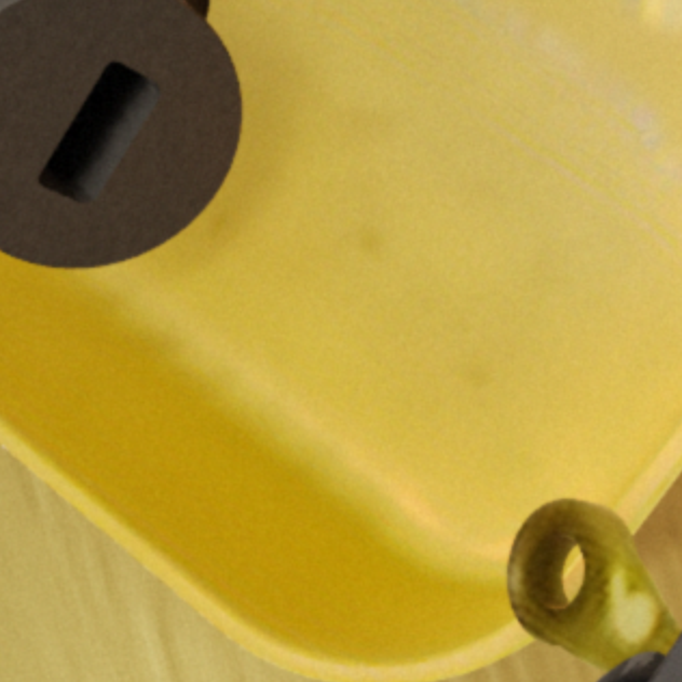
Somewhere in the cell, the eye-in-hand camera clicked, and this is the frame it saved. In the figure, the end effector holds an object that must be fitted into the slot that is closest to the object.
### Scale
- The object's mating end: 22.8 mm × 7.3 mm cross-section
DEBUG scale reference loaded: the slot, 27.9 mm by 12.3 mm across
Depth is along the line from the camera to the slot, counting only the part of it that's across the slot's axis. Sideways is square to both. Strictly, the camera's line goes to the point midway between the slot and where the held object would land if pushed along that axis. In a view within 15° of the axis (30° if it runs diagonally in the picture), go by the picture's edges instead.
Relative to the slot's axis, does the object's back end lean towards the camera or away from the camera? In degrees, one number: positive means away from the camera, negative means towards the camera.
-13.7
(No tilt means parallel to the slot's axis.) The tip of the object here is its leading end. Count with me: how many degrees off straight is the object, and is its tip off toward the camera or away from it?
13.7 degrees, away from the camera.
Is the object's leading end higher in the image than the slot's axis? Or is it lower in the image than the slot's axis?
higher
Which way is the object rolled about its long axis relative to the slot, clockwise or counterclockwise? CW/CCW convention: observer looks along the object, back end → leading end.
counterclockwise
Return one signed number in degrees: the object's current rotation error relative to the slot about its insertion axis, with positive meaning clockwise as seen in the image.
-8.7
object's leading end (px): [531, 533]
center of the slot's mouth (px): [101, 135]
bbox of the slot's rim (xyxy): [34, 57, 165, 207]
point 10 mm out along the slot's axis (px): [129, 163]
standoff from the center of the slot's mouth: 123.1 mm
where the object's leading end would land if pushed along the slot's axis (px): [115, 124]
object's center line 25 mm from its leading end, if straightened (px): [636, 636]
